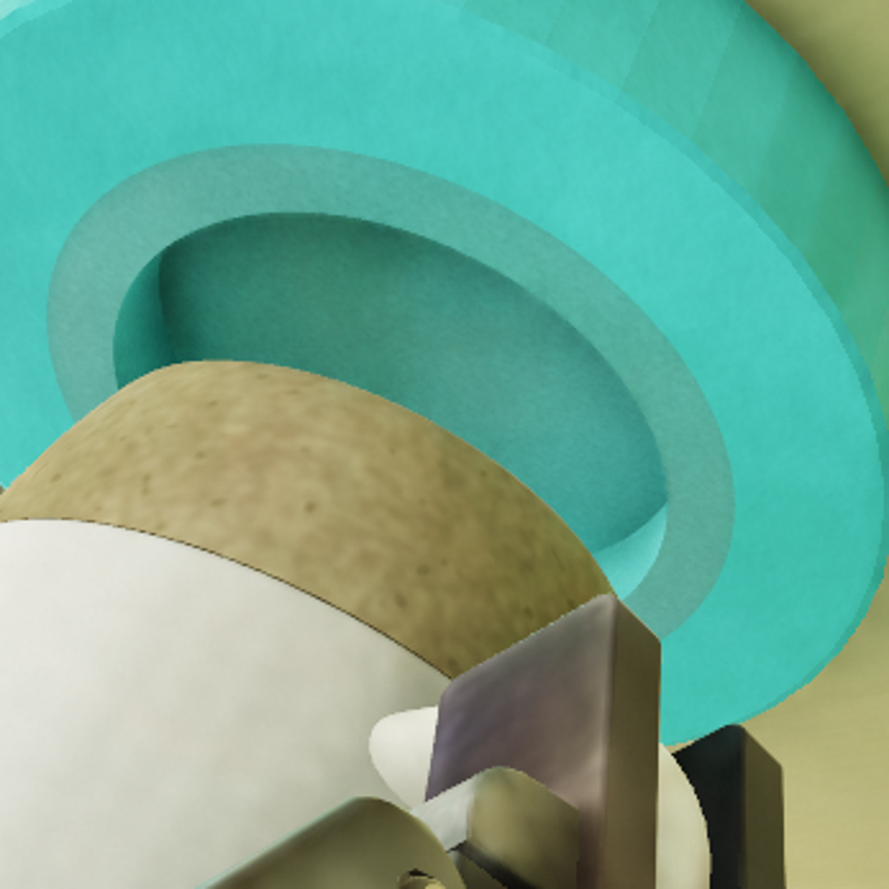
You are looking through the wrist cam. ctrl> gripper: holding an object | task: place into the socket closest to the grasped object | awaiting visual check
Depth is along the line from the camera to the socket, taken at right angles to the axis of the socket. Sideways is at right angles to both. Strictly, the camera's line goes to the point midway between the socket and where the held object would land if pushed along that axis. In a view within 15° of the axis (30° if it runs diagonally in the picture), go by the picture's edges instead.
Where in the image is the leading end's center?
(374, 557)
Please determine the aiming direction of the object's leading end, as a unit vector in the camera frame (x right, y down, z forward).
[0.34, -0.83, 0.44]
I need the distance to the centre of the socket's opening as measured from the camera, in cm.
25.9 cm
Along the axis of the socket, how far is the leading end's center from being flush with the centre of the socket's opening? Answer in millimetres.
27.4 mm
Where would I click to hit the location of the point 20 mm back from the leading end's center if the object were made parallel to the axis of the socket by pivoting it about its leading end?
(323, 672)
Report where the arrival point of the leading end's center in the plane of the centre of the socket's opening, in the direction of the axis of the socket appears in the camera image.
(436, 416)
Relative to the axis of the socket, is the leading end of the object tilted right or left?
right
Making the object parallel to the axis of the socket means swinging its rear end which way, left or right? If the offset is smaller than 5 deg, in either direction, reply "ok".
ok
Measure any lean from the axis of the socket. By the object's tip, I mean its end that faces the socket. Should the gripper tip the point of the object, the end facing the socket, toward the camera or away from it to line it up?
Away from it
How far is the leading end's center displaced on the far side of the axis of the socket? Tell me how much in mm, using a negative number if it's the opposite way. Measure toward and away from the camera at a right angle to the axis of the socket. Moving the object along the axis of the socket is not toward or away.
-12.0
